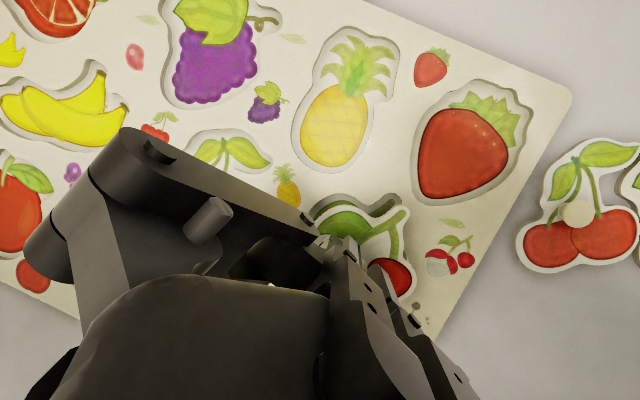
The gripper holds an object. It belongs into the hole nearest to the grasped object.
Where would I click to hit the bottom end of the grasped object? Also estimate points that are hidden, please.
(346, 262)
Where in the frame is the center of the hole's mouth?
(341, 250)
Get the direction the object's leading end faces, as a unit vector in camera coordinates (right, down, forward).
[0.12, -0.14, 0.98]
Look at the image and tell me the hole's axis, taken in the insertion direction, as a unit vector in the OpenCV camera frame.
[0.10, -0.14, 0.99]
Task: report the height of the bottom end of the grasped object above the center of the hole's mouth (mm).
8.5 mm
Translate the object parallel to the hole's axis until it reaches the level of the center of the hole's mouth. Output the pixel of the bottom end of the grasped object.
(346, 257)
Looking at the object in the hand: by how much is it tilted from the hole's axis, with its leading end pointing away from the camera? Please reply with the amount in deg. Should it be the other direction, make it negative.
-0.2
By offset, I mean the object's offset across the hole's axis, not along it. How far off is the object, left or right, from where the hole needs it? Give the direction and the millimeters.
2.9 mm right
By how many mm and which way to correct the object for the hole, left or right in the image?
2.9 mm left
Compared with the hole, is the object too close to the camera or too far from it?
Too far
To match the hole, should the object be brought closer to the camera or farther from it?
Closer
